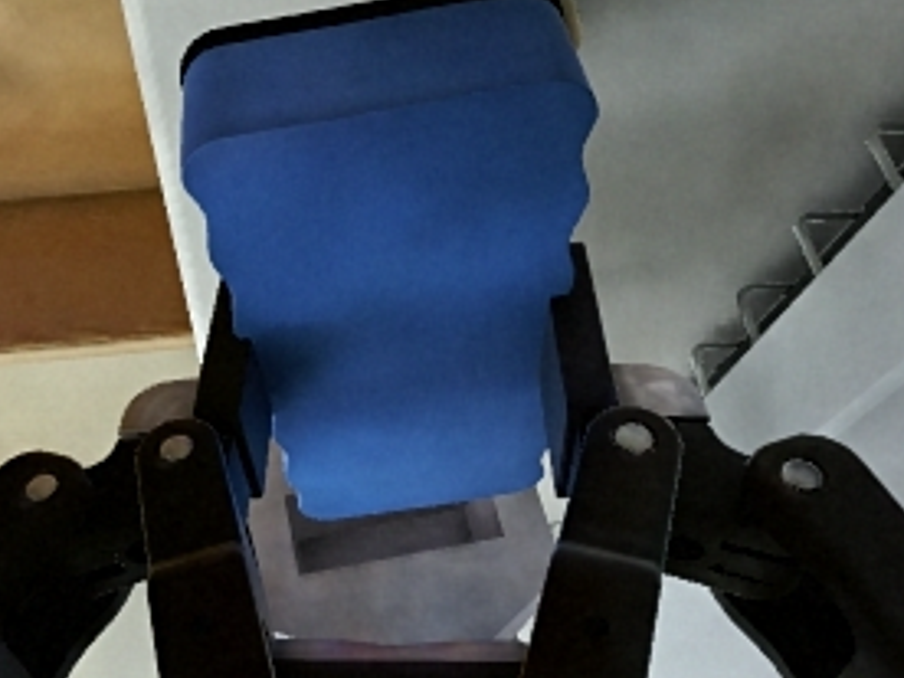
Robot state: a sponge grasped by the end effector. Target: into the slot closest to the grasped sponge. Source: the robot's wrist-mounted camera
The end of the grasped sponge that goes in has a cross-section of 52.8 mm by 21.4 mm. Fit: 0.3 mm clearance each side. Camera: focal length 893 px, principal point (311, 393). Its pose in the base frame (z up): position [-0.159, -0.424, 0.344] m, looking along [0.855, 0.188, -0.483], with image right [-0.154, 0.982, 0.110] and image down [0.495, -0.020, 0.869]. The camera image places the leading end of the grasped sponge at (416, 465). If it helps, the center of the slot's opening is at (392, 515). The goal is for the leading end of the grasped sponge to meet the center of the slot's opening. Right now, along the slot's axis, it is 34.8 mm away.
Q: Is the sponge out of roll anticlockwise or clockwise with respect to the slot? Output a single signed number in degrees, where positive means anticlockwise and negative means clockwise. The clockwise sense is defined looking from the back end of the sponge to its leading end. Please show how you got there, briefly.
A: Across its leading end, its midline runs from (314, 480) to (520, 449)
Matched to the slot, that would run from (315, 488) to (517, 441)
So it's rolled about 5° clockwise
Final answer: -5
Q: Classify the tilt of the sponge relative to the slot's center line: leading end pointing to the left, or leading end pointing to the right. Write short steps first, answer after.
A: Leading end at (416, 465)
50 mm back along its center line: (402, 328)
If it were straight, that would be at (439, 345)
The difference has a component of 39.2 px to the left
At about 5.76 px/mm, that's 39.2 / 5.76 = 6.8 mm
Its back end leans asin(6.8 / 50) = 8° that way, so its leading end points to the right
Final answer: Right
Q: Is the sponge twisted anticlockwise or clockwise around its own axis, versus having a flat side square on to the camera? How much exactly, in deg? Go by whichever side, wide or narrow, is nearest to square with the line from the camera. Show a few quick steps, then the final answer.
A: Across its leading end, its midline runs from (314, 480) to (520, 449)
Square to the camera, that would run from (314, 474) to (521, 455)
So it's rolled about 4° anticlockwise
Final answer: Anticlockwise, 4 degrees
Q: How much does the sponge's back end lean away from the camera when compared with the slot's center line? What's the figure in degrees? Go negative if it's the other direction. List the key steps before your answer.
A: If it were straight, the sponge would be seen about 25° from end-on
It's seen about 29° from end-on
Its back end leans 29 - 25 = 4° further from the camera, so its leading end points nearer to the camera
Final answer: 4
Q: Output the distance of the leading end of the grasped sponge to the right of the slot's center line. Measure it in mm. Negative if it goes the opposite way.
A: 3.5
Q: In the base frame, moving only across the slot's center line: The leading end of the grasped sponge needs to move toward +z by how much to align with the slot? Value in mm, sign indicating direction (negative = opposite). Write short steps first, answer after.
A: Move to the right ≈ -3.5 mm, along [-0.17, 0.93, 0.31]
Move further from the camera ≈ 0.9 mm, along [-0.06, 0.31, -0.95]
z: -3.5 × 0.31 + 0.9 × -0.95 = -1.9 mm
Final answer: -1.9
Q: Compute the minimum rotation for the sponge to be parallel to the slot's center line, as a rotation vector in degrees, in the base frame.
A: [-1, 5, -6]
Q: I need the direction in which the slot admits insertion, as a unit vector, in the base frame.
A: [0.98, 0.18, 0.00]
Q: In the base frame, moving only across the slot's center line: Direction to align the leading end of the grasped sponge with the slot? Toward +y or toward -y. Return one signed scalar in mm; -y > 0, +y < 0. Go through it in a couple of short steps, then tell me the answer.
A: Move to the right ≈ -3.5 mm, along [-0.17, 0.93, 0.31]
Move further from the camera ≈ 0.9 mm, along [-0.06, 0.31, -0.95]
y: -3.5 × 0.93 + 0.9 × 0.31 = -3.0 mm
Final answer: 3.0
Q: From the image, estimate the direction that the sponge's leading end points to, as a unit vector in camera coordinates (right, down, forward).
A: [0.15, 0.55, 0.82]
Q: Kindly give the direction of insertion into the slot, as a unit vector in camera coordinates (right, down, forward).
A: [0.02, 0.48, 0.88]
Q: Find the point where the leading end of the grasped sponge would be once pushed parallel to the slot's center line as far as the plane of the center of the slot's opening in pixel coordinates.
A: (405, 521)
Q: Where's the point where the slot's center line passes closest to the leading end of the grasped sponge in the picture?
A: (401, 458)
